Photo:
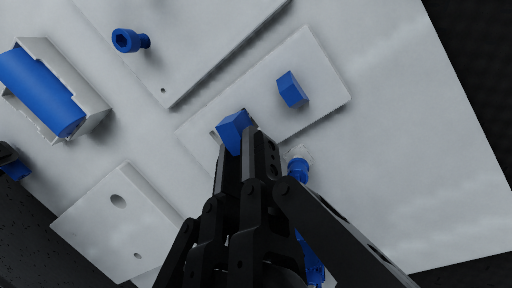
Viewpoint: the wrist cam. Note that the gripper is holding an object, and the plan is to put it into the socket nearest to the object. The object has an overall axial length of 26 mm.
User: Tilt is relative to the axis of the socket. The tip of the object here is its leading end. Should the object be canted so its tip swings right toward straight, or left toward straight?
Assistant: Left

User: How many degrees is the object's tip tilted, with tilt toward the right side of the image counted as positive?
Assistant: 4°

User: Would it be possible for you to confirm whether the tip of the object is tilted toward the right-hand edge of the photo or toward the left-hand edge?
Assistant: It is tilted toward the right-hand edge.

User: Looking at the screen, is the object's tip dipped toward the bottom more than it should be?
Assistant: No

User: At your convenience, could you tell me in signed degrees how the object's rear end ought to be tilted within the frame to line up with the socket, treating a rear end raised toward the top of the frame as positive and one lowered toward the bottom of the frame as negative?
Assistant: +5°

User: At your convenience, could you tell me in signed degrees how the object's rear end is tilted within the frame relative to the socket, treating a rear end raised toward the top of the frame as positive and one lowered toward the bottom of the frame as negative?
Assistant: -5°
